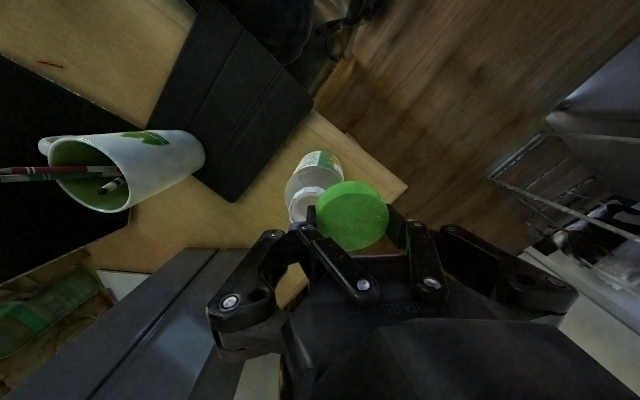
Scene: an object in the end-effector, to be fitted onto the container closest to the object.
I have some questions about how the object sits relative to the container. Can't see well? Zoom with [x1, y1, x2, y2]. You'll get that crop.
[240, 80, 470, 310]
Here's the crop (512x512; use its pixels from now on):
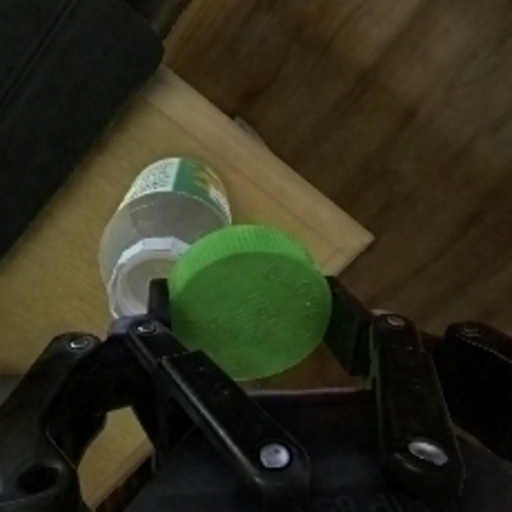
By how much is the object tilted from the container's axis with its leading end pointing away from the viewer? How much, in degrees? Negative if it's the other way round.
-6.9
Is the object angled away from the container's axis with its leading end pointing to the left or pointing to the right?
left
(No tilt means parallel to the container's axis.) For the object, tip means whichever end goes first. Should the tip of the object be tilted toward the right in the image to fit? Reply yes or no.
yes
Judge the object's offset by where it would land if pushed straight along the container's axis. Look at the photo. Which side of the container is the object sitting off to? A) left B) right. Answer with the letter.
B
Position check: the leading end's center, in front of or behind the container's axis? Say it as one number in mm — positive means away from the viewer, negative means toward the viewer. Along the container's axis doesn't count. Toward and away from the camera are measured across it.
-22
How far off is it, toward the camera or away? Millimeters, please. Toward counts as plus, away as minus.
+22 mm
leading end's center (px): (241,292)
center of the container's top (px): (160,298)
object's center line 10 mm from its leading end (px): (246,307)
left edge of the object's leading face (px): (165,293)
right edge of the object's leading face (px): (315,290)
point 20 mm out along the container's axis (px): (156,320)
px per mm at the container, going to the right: 2.1
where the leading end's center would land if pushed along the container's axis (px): (235,258)
